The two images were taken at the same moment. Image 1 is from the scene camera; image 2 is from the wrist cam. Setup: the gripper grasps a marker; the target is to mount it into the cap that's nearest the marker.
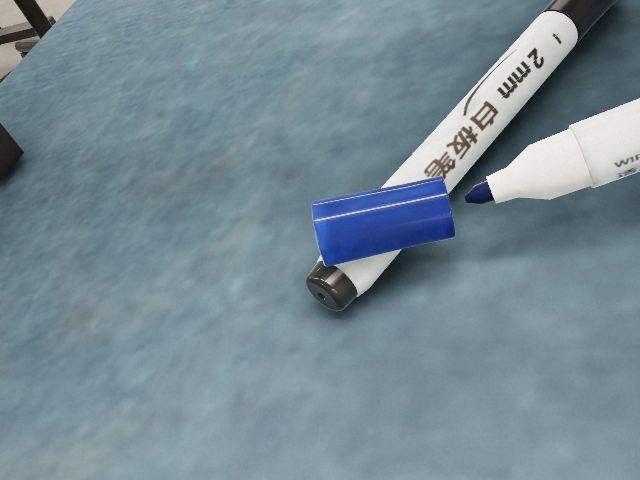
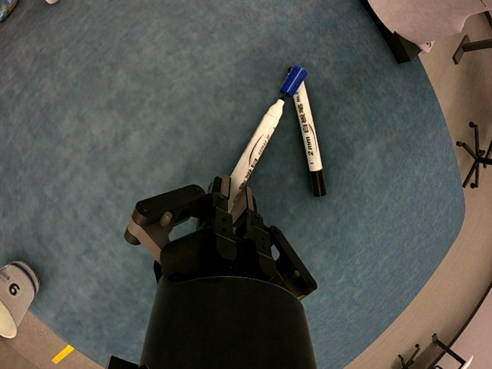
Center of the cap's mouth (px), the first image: [448, 206]
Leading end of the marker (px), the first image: [465, 199]
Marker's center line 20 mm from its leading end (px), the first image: [553, 167]
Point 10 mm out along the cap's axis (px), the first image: [492, 197]
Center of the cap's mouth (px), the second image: [285, 93]
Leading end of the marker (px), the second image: [283, 96]
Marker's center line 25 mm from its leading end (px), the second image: [272, 117]
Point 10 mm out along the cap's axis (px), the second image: [280, 102]
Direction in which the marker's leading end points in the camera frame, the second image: [0.48, -0.88, 0.06]
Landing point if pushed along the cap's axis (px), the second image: [285, 93]
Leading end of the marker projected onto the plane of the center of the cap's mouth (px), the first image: [448, 203]
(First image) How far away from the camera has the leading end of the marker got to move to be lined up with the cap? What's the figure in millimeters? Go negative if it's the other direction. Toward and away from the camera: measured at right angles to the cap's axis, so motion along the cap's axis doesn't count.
1.6
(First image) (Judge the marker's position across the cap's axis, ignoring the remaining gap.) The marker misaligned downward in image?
No
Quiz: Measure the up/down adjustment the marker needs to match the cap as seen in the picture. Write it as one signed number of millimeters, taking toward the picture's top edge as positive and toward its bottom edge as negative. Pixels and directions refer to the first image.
-0.7 mm
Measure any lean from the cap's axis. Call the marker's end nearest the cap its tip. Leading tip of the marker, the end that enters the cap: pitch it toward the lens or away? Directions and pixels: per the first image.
Toward the lens
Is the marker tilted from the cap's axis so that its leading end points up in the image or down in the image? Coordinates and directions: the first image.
Down
